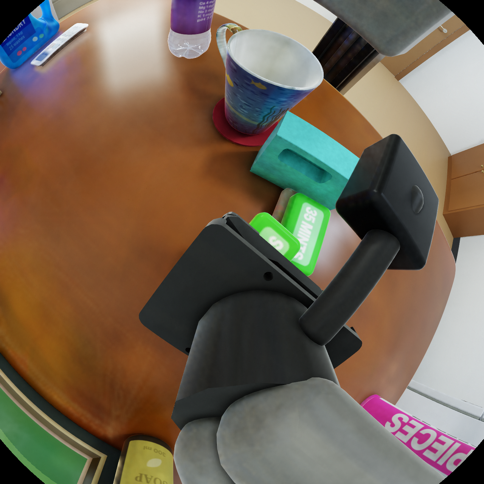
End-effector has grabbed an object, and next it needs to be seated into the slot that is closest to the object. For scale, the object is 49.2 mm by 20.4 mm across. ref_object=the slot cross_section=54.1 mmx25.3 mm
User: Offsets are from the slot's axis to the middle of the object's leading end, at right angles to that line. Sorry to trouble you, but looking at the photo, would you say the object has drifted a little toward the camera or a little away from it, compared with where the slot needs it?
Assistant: away
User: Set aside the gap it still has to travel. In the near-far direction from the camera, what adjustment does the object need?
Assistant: Move it nearer the camera.
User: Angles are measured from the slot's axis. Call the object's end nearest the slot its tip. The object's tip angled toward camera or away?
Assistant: toward
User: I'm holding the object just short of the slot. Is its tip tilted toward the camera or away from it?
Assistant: Toward the camera.
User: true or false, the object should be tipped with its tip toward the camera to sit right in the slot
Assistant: false
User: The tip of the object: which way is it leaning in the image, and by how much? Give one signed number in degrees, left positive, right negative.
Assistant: -18.1°
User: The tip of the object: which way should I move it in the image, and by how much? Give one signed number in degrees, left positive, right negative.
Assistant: 18.1°
